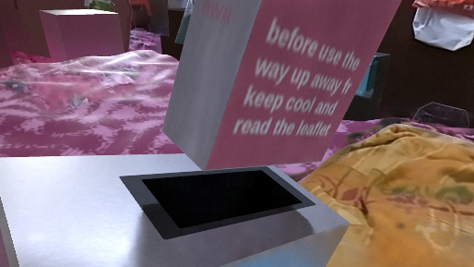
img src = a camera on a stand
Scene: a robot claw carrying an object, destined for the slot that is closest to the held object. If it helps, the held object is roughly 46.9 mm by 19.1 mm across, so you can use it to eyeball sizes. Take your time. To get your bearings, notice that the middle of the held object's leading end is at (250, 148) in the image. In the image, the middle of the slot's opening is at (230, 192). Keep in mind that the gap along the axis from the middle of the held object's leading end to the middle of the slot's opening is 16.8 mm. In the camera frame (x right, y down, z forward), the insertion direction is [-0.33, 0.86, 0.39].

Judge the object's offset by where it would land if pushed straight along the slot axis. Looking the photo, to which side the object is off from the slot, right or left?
Right
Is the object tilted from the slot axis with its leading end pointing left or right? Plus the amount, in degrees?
0°
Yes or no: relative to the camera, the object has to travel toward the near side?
No
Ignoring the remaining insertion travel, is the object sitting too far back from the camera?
No.
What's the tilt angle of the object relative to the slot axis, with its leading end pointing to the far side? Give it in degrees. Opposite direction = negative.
1
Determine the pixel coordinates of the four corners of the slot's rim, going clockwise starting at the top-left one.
(140, 179), (261, 169), (302, 202), (179, 229)
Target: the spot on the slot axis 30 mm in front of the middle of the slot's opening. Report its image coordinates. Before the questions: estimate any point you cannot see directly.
(264, 101)
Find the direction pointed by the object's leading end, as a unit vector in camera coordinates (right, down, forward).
[-0.33, 0.85, 0.40]
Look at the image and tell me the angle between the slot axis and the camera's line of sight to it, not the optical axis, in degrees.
62°
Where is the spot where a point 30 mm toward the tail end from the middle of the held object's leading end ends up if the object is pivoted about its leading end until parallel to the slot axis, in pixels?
(291, 40)
